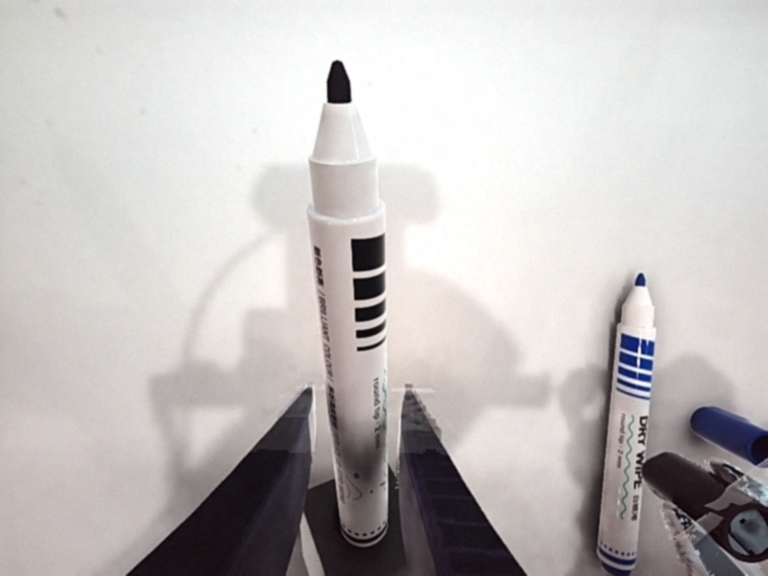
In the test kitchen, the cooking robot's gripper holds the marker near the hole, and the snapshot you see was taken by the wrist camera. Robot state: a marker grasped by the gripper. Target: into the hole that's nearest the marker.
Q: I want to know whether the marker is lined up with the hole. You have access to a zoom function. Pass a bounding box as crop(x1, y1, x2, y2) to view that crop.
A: crop(260, 376, 460, 576)
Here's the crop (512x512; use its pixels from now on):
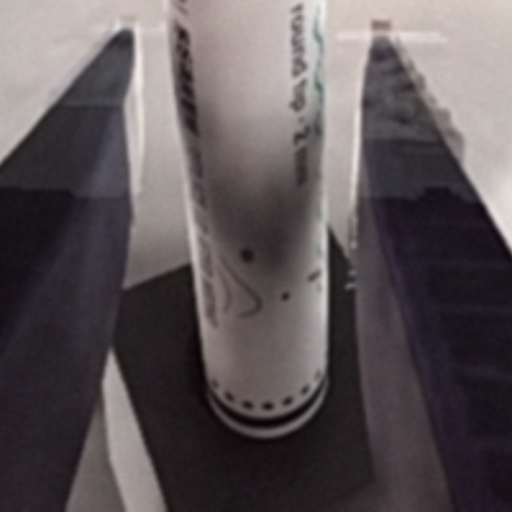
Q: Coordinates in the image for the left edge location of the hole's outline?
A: (185, 357)
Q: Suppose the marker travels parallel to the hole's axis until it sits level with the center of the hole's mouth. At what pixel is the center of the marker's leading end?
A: (268, 399)
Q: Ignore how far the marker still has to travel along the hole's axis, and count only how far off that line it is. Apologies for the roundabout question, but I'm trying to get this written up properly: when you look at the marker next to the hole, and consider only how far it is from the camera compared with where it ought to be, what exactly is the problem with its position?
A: It's too close to the camera
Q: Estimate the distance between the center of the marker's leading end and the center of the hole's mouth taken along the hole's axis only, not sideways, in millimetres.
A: 1.2 mm
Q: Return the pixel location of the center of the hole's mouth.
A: (248, 358)
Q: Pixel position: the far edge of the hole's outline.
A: (251, 299)
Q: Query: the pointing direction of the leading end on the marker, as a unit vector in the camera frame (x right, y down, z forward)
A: [0.01, 0.85, 0.53]
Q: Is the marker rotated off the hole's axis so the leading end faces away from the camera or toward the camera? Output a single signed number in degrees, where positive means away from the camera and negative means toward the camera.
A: 1.4
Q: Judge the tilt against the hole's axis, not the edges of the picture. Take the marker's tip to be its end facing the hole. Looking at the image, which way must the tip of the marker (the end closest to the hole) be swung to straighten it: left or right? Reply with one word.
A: left
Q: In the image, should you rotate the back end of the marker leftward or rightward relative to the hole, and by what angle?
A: Rightward, 3.3°
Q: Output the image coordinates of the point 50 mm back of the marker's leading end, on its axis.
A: (252, 134)
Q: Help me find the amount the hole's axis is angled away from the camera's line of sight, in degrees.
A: 30.5 degrees
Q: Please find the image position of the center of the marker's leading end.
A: (268, 394)
